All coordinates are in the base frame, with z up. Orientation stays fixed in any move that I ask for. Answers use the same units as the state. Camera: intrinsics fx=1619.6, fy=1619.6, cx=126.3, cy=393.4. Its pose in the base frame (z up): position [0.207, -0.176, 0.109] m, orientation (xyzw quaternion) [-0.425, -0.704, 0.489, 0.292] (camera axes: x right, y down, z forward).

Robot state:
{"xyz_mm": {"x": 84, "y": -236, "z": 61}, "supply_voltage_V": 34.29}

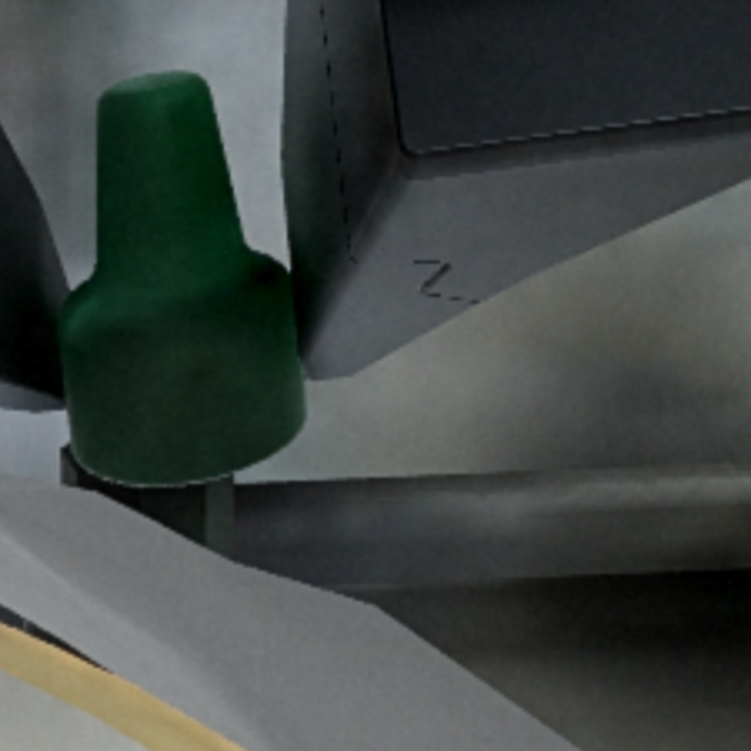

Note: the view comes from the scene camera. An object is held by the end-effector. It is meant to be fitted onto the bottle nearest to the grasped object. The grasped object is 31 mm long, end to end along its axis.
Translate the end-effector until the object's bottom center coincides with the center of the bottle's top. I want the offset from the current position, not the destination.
{"x": -7, "y": -8, "z": -5}
